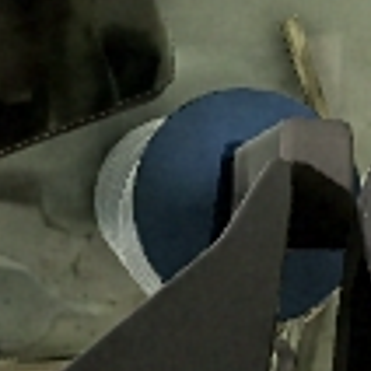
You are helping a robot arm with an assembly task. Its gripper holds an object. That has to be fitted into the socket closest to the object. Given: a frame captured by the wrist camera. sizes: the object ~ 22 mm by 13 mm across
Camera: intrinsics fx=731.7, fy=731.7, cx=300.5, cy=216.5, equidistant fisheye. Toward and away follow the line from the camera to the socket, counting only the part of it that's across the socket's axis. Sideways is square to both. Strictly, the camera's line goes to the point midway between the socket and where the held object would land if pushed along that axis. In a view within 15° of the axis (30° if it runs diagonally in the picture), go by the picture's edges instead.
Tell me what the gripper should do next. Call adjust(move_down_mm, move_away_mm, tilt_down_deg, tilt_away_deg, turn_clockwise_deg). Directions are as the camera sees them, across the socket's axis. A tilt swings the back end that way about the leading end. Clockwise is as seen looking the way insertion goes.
adjust(0.1, -0.3, -4, 4, 8)
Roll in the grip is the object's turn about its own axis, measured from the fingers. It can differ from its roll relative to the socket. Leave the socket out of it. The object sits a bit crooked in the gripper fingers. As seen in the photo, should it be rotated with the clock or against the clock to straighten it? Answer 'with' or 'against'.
with
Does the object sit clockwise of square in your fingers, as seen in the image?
No
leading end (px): (261, 198)
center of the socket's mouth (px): (254, 203)
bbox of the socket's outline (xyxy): [207, 137, 298, 269]
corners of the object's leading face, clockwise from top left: (232, 145), (291, 148), (290, 250), (231, 250)
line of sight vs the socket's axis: 19°
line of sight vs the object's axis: 16°
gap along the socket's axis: 4.9 mm
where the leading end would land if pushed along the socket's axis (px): (255, 202)
